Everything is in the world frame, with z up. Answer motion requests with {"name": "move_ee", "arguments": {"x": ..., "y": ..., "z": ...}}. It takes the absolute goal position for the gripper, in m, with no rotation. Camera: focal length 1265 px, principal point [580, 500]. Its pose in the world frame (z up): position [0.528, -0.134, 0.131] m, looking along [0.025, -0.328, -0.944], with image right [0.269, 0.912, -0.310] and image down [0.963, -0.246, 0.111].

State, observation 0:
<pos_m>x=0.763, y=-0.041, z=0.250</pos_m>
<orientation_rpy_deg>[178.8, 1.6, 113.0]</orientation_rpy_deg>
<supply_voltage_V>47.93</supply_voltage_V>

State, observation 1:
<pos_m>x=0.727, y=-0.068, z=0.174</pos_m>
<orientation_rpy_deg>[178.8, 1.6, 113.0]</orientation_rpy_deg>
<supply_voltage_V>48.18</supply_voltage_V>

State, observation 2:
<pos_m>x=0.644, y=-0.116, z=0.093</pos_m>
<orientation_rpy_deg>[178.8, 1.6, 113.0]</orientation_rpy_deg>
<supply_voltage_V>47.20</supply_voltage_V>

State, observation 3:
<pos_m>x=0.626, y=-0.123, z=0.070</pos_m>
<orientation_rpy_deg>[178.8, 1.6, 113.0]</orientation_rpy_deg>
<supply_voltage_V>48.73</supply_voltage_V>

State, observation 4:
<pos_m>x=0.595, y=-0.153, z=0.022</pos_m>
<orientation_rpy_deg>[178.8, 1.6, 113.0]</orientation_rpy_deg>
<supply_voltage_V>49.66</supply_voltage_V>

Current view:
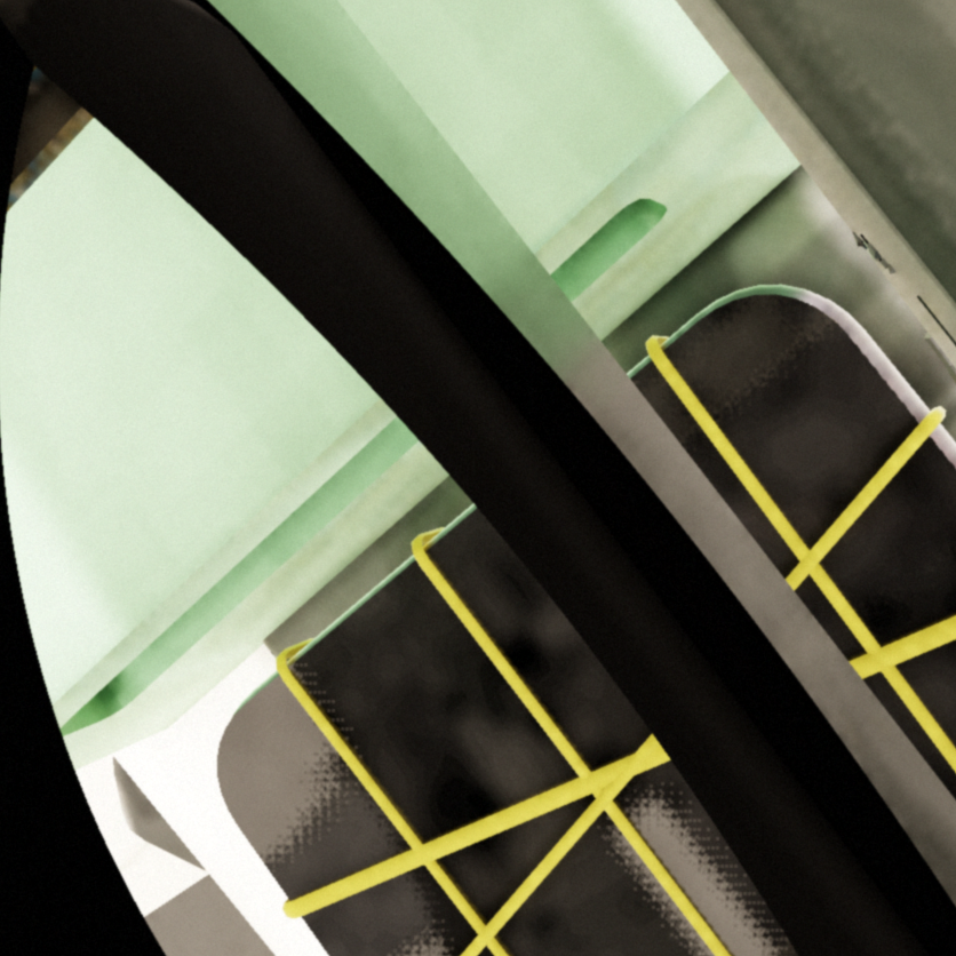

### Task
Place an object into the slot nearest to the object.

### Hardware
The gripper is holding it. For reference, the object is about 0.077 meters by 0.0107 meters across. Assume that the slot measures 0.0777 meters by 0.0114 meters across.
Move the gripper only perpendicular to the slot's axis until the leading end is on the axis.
{"name": "move_ee", "arguments": {"x": 0.598, "y": -0.160, "z": 0.026}}
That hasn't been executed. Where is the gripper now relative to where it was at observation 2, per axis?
x=-0.049, y=-0.037, z=-0.071
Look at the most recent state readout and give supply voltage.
49.66 V
